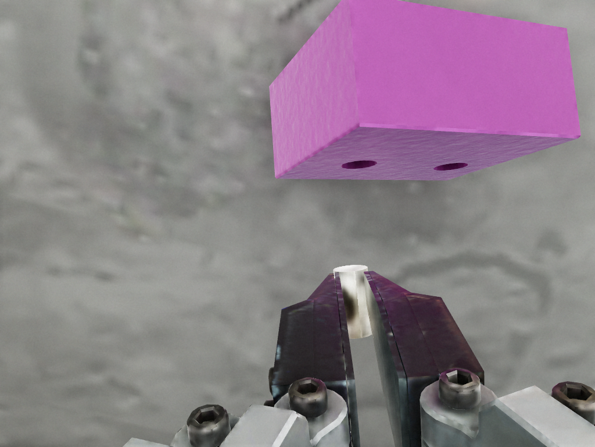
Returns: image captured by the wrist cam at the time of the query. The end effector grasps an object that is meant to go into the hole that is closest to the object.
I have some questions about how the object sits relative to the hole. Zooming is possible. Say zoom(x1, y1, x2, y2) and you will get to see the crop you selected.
zoom(150, 70, 470, 390)
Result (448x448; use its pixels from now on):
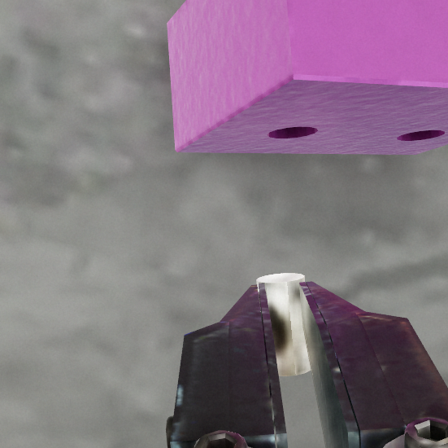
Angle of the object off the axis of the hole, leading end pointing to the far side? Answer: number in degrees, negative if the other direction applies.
-11
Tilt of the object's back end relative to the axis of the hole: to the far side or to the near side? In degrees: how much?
11° to the far side
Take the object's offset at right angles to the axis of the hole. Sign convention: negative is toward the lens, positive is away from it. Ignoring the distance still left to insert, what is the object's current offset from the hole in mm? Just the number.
-6.6
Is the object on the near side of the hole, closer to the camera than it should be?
Yes
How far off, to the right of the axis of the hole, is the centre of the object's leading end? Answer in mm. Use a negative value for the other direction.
-4.6
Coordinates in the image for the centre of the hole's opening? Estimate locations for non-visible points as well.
(292, 132)
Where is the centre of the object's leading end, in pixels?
(280, 277)
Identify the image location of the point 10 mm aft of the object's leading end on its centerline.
(285, 329)
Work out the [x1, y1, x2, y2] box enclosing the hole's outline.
[267, 126, 317, 138]
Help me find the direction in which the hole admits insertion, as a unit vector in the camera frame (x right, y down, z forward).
[-0.07, -0.99, 0.11]
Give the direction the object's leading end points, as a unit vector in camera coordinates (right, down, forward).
[-0.10, -0.99, -0.09]
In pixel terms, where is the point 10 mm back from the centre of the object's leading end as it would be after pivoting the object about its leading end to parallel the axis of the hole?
(284, 331)
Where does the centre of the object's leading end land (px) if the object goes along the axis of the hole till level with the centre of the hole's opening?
(268, 127)
